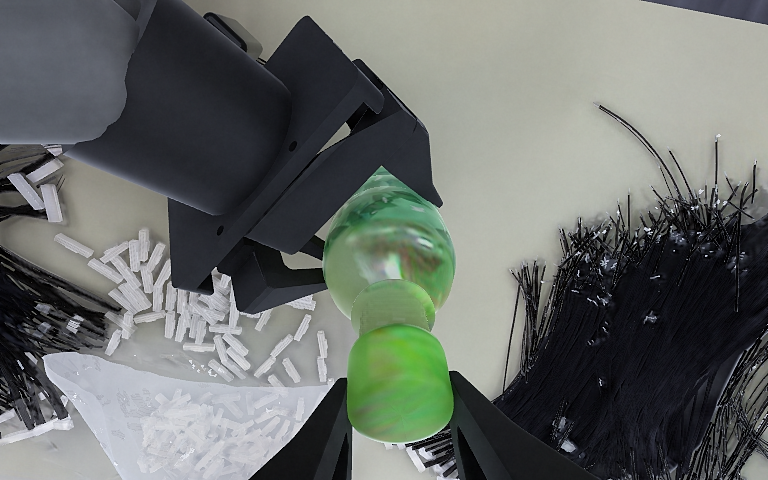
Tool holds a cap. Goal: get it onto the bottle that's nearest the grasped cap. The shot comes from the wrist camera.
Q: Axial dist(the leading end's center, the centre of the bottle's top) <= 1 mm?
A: no
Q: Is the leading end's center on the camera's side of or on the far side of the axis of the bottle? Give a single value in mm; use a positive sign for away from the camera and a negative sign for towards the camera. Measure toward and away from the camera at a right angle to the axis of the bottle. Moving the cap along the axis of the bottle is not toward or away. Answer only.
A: -1
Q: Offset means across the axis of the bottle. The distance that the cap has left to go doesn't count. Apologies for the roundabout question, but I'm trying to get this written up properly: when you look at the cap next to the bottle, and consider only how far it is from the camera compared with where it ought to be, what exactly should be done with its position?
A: Move it farther from the camera
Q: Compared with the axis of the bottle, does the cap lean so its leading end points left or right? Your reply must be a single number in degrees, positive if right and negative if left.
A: -0.9
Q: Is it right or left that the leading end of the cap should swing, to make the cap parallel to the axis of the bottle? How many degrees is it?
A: right, 0.9°
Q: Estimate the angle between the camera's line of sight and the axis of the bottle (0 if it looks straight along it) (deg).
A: 39.6°
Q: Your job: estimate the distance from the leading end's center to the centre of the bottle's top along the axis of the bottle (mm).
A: 6 mm
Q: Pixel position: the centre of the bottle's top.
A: (395, 348)
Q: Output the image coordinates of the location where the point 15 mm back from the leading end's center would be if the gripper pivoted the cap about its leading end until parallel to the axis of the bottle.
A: (398, 396)
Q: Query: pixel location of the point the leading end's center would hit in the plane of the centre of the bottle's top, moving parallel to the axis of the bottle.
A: (395, 346)
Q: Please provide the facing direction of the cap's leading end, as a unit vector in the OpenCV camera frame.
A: [-0.04, -0.51, 0.86]
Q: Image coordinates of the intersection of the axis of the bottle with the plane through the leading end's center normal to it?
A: (396, 360)
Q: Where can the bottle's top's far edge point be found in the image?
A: (397, 377)
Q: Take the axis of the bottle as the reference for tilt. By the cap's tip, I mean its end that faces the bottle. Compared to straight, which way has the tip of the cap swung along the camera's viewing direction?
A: Toward the camera
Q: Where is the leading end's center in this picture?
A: (396, 358)
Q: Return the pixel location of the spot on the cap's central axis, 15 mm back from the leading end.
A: (399, 401)
